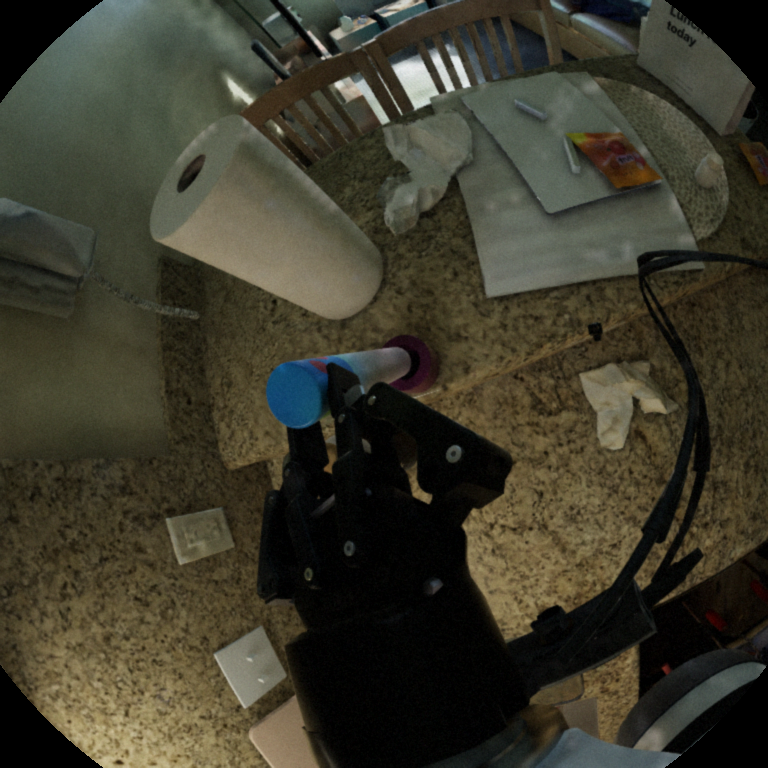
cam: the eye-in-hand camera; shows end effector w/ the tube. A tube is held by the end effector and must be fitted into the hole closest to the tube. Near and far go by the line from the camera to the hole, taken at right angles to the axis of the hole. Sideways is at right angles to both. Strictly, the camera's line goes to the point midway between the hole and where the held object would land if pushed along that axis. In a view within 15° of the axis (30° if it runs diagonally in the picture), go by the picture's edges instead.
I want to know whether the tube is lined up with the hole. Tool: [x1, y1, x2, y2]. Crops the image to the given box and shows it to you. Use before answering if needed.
[320, 280, 460, 420]
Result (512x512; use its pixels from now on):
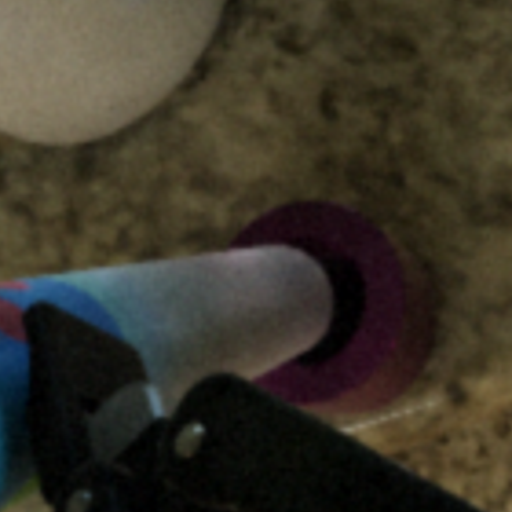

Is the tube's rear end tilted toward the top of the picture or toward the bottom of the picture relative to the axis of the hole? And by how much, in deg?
Down, 10°

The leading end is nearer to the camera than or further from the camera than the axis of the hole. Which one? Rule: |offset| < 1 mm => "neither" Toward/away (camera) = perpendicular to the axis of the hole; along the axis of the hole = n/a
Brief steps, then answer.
Leading end at (279, 301), hole at (303, 301)
Gap along the axis ≈ 5.1 mm
Pushed straight in, it lands at (285, 304)
Its miss has a component of 15.4 px further from the camera
Scale that way ≈ 2.98 px/mm
Offset = 15.4 / 2.98 = 5.2 mm
=> Further

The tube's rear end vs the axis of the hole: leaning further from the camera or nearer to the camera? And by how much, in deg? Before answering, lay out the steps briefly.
Leading end at (279, 301)
50 mm back along its center line: (233, 318)
If it were straight, that would be at (213, 272)
The difference has a component of 34.2 px nearer to the camera
At about 3.36 px/mm, that's 34.2 / 3.36 = 10.2 mm
Its rear end leans asin(10.2 / 50) = 12° that way, so its leading end points further from the camera
=> Nearer, 12°

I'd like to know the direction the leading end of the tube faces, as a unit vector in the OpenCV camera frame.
[0.28, -0.15, 0.95]

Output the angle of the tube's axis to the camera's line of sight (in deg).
15°

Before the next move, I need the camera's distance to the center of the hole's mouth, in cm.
37.2 cm
